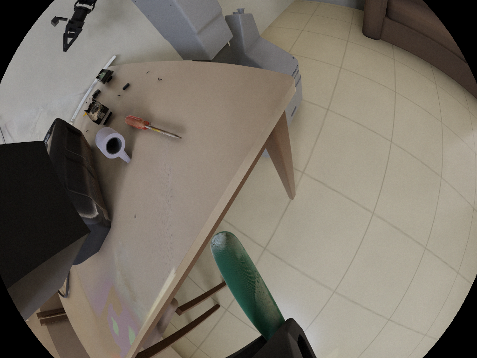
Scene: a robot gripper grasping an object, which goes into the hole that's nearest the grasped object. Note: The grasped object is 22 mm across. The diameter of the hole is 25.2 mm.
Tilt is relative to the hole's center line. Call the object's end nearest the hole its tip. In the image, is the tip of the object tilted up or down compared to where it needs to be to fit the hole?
up

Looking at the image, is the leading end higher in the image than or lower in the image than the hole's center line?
Higher

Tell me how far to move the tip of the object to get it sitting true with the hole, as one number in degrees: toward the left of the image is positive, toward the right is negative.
26°

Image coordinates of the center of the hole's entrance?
(113, 145)

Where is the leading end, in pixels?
(218, 233)

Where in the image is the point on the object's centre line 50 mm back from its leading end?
(253, 296)

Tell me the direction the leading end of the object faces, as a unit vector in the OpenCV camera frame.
[-0.47, -0.69, 0.55]

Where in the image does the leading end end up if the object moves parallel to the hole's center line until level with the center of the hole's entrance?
(108, 145)
